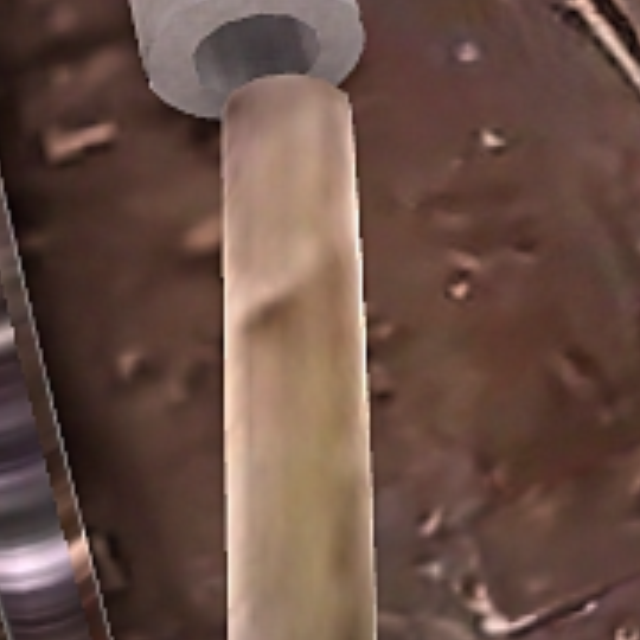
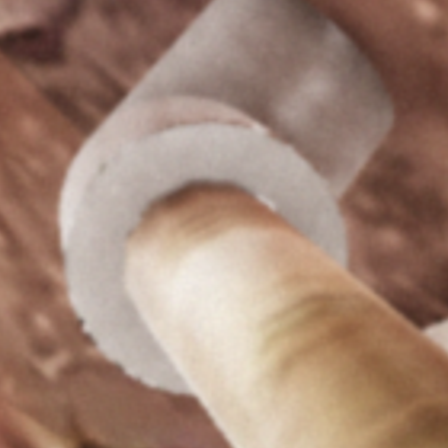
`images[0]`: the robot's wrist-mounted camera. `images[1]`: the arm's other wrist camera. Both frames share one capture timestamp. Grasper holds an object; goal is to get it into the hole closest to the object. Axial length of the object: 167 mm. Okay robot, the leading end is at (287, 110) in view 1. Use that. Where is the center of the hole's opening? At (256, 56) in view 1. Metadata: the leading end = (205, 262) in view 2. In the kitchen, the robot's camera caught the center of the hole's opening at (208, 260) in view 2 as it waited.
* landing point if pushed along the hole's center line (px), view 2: (195, 245)
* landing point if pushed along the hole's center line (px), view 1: (271, 54)
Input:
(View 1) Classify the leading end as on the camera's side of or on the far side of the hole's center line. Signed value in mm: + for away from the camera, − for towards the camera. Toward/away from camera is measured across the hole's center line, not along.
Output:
1
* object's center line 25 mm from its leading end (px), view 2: (269, 332)
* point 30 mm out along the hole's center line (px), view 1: (298, 214)
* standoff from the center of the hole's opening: 11 mm
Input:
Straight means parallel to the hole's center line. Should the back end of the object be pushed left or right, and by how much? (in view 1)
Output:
Right, 10°
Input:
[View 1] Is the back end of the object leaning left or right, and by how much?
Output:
Left, 10°
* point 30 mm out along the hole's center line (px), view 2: (240, 312)
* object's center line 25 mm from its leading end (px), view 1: (292, 255)
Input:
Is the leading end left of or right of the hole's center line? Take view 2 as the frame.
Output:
left
